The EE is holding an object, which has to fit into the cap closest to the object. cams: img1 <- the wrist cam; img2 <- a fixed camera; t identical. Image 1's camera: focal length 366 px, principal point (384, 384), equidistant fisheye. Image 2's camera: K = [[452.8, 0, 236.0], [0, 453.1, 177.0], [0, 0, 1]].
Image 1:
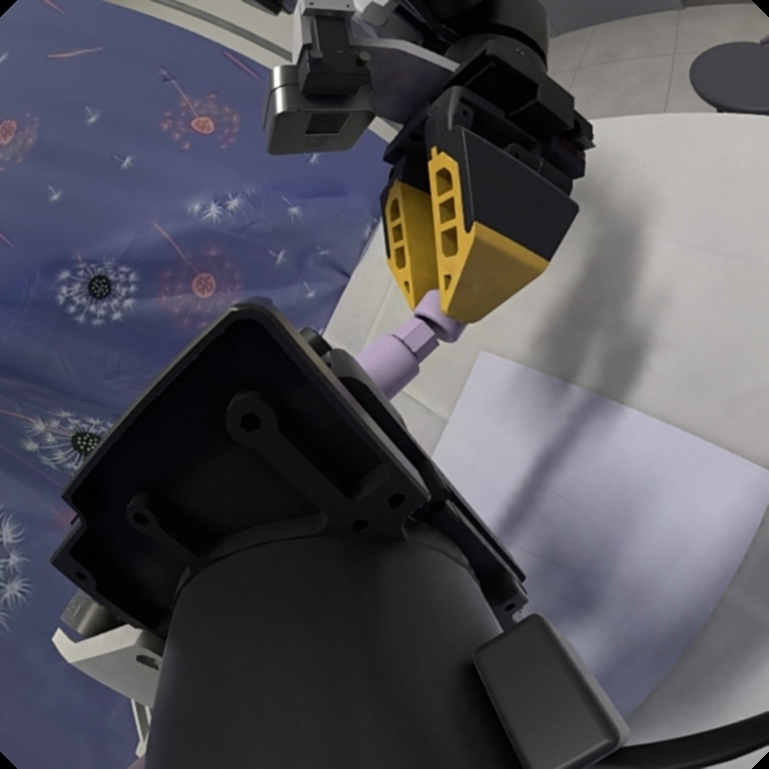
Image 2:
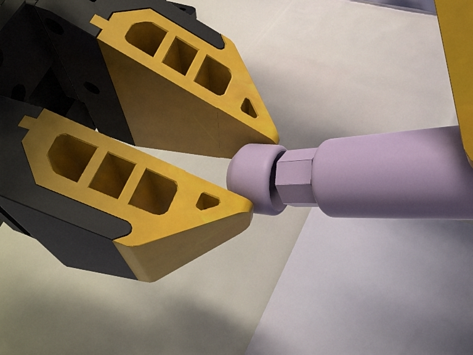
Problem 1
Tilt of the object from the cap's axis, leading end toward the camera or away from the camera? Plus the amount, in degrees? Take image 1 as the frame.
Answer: away, 5°

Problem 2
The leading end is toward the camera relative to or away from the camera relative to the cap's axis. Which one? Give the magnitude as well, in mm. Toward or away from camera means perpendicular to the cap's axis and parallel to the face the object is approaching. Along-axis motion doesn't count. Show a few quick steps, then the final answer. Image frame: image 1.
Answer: Image 1: leading end at (424, 332), cap at (433, 328)
Image 2: leading end at (291, 178), cap at (281, 180)
Let g be the gap along the axis, d the offset away from image 1's camera, and s the offset to the right in image 1
s ≈ -2.1 mm
In image 1 it looks 3.4 mm out along the axis: 0.96 g + 0.29 d = 3.4
In image 2 it looks -0.9 mm across the axis (down is positive): 0.99 d + 0.12 s = -0.9
Solving: g = 3.7 mm, d = -0.7 mm
Answer: toward, 0.7 mm

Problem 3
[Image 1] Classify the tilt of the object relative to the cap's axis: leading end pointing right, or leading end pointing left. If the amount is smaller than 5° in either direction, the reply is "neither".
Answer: right
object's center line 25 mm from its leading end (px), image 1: (379, 373)
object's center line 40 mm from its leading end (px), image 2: (433, 172)
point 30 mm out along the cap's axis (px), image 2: (384, 190)
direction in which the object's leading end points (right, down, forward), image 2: [-0.77, 0.04, 0.64]
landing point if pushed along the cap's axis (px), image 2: (279, 177)
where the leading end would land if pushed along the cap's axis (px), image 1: (429, 325)

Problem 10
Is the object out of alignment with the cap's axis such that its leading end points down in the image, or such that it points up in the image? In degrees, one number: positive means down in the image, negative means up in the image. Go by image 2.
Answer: +7

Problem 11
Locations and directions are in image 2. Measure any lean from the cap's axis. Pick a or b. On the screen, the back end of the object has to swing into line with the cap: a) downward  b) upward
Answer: a
